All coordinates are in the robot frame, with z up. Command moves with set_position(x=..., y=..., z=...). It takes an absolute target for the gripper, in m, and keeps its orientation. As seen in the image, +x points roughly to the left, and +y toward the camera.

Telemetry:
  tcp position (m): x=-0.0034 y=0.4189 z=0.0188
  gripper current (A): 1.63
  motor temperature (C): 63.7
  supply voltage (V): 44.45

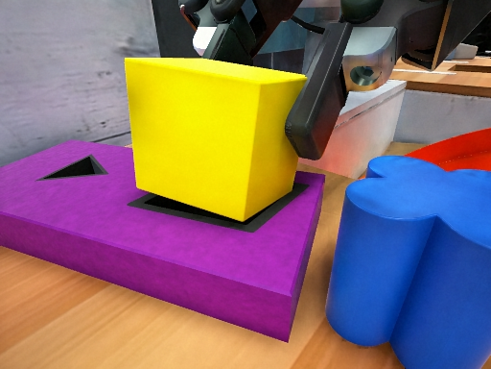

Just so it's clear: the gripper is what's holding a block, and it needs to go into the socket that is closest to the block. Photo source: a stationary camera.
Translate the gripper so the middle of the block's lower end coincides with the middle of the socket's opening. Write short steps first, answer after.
Now at x=-0.0034 y=0.4189 z=0.0188
Move by x=-0.0009 y=-0.0036 z=-0.0042
x: -0.0034 - 0.0009 = -0.0043
y: 0.4189 - 0.0036 = 0.4153
z: 0.0188 - 0.0042 = 0.0146
Answer: set_position(x=-0.0043, y=0.4153, z=0.0146)
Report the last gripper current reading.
1.63 A
